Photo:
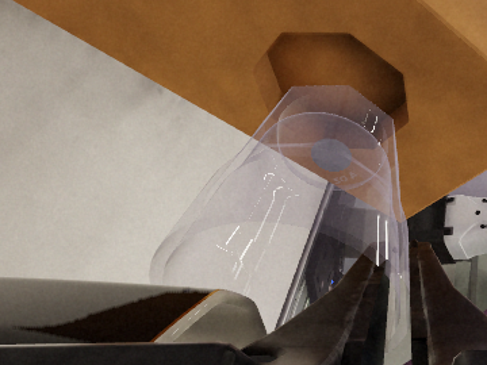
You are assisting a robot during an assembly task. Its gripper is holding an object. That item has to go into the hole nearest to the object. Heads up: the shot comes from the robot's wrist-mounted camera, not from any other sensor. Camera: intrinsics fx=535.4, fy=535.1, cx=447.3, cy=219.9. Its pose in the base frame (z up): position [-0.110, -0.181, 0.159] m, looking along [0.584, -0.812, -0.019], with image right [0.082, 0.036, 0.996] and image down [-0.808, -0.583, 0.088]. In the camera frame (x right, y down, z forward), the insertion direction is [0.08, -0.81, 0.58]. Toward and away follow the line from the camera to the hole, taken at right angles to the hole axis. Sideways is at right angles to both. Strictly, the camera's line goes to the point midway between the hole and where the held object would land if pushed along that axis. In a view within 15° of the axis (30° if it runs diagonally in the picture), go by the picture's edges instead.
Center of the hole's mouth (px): (333, 96)
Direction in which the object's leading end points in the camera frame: [0.01, -0.68, 0.73]
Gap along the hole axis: 7.3 mm
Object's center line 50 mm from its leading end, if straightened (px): (297, 264)
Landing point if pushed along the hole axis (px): (337, 127)
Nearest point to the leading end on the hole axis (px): (328, 112)

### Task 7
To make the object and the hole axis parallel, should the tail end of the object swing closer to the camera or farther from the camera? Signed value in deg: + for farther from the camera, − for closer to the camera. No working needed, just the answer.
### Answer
+12

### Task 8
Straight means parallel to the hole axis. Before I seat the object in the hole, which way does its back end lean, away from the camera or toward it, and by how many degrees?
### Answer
Toward the camera, by 12 degrees.

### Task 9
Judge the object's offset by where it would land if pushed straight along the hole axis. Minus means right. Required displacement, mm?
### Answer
4.2 mm

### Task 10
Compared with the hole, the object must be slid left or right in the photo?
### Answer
Left

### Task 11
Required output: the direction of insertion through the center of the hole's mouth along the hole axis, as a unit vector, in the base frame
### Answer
[1.00, 0.00, 0.00]

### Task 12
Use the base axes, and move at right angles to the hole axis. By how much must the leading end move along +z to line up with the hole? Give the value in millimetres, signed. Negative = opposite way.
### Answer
+0.5

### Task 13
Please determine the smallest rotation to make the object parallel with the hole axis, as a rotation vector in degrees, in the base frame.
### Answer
[0, -4, 12]

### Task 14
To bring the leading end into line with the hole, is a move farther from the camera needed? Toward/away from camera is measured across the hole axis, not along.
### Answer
No
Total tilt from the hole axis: 12 degrees
